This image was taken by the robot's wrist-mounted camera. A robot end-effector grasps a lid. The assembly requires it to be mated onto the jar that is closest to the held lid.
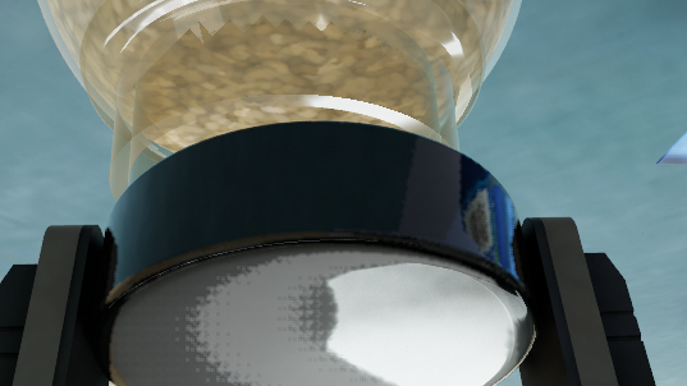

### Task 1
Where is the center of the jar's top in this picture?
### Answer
[289, 193]

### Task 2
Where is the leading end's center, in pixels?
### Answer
[316, 254]

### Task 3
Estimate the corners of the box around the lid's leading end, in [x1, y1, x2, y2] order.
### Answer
[106, 118, 519, 344]

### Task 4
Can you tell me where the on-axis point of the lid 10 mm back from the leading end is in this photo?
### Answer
[317, 307]

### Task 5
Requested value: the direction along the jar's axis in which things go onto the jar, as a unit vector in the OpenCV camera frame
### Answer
[-0.06, -0.90, 0.44]

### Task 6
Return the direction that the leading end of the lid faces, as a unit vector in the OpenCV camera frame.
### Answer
[-0.06, -0.81, 0.58]

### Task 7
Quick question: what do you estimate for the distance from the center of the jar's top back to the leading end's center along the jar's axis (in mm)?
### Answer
14.2 mm

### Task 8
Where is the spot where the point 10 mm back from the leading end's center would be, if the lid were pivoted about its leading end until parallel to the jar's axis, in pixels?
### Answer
[318, 312]

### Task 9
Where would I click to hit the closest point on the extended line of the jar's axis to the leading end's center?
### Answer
[291, 267]

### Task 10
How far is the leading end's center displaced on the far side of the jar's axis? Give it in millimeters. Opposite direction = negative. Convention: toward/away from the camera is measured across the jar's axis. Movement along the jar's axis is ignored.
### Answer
-5.4

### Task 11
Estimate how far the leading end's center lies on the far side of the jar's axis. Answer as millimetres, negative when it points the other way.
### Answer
-5.4

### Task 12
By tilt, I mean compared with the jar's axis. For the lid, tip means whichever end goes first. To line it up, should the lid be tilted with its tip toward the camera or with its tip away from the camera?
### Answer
Tilt it 9° with its tip toward the camera.
